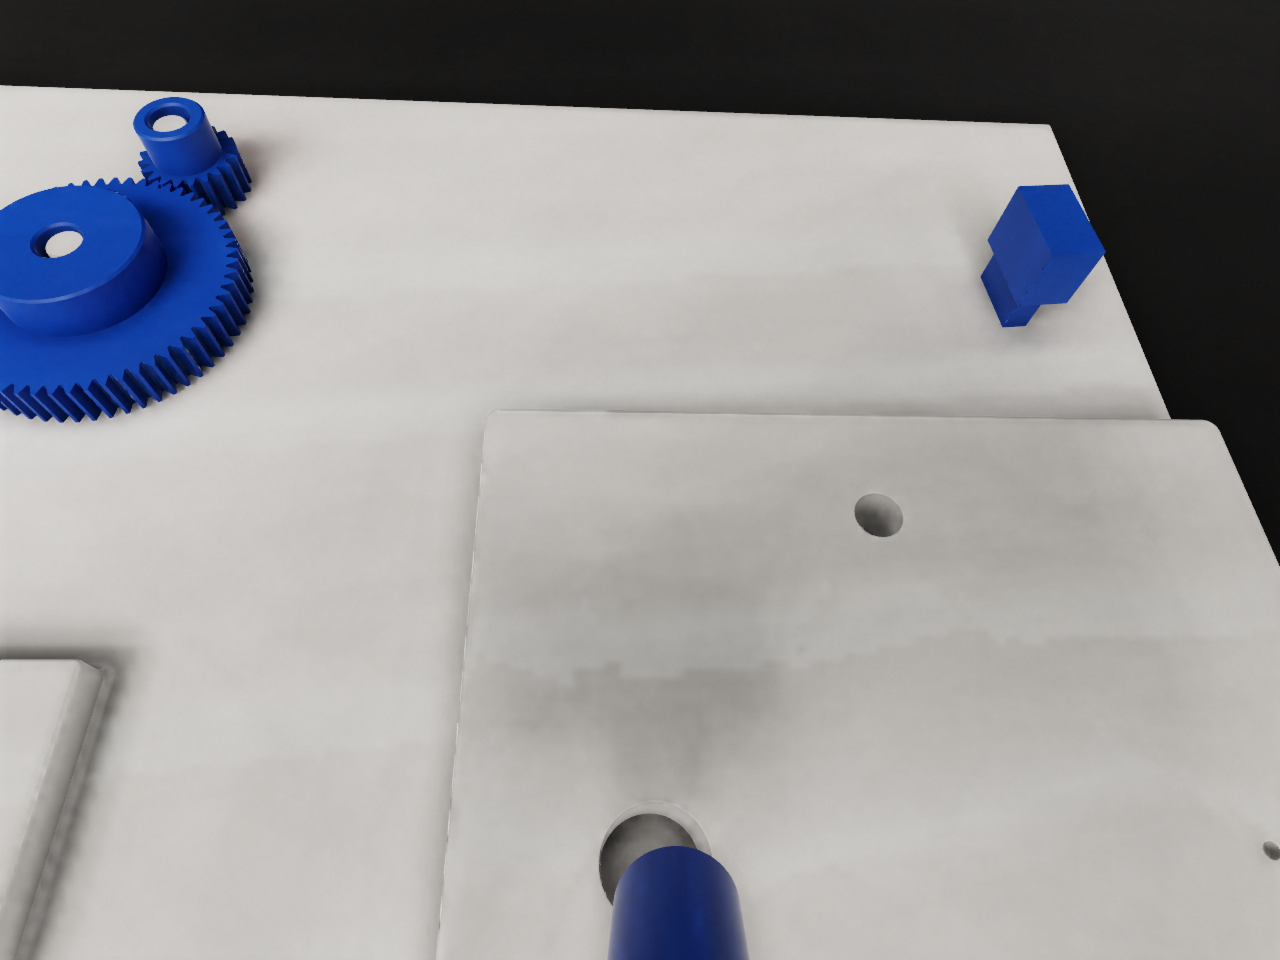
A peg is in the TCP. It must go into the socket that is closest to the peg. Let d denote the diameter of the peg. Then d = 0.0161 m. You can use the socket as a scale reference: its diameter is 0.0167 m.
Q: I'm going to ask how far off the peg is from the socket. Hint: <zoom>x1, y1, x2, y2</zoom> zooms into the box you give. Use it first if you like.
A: <zoom>550, 720, 790, 960</zoom>
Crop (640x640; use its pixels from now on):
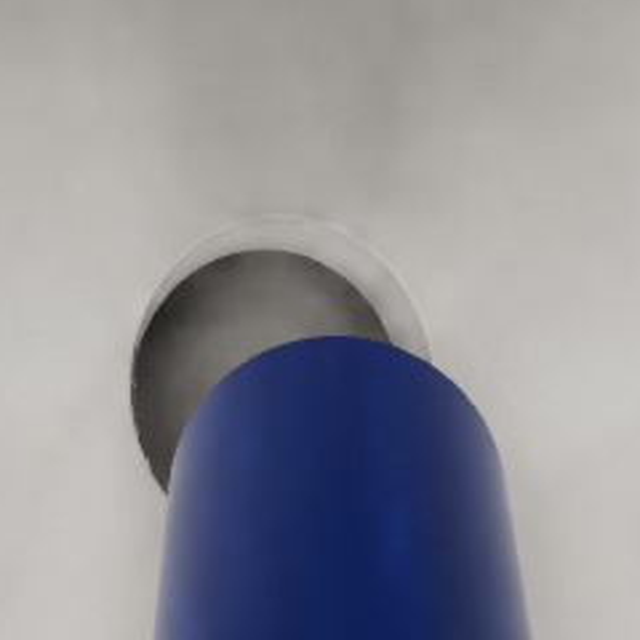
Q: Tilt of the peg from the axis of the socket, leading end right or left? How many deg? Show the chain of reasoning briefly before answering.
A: Leading end at [337, 496]
10 mm back along its center line: [341, 628]
If it were straight, that would be at [359, 490]
The difference has a component of 17.4 px left
At about 22.97 px/mm, that's 17.4 / 22.97 = 0.8 mm
Its back end leans asin(0.8 / 10) = 5° that way, so its leading end points right
=> Right, 5°
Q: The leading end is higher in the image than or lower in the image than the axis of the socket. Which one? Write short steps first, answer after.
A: Leading end at [337, 496], socket at [282, 380]
Gap along the axis ≈ 16.4 mm
Pushed straight in, it lands at [309, 503]
Its miss has a component of 122.8 px down in the image
Scale that way ≈ 20.32 px/mm
Offset = 122.8 / 20.32 = 6.0 mm
=> Lower
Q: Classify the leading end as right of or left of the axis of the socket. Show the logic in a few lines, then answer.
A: Leading end at [337, 496], socket at [282, 380]
Gap along the axis ≈ 16.4 mm
Pushed straight in, it lands at [309, 503]
Its miss has a component of 25.3 px right
Scale that way ≈ 18.07 px/mm
Offset = 25.3 / 18.07 = 1.4 mm
=> Right
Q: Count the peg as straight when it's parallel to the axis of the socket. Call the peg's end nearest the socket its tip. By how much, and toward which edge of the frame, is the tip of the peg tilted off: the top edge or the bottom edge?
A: 31° toward the top edge
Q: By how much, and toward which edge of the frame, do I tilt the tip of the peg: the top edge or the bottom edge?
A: 31° toward the bottom edge
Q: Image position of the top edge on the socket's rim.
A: [280, 218]
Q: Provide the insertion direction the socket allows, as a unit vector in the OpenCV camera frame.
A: [-0.05, 0.49, 0.87]
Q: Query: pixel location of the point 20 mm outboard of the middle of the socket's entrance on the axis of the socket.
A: [312, 350]
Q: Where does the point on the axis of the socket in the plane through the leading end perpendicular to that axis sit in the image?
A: [306, 356]
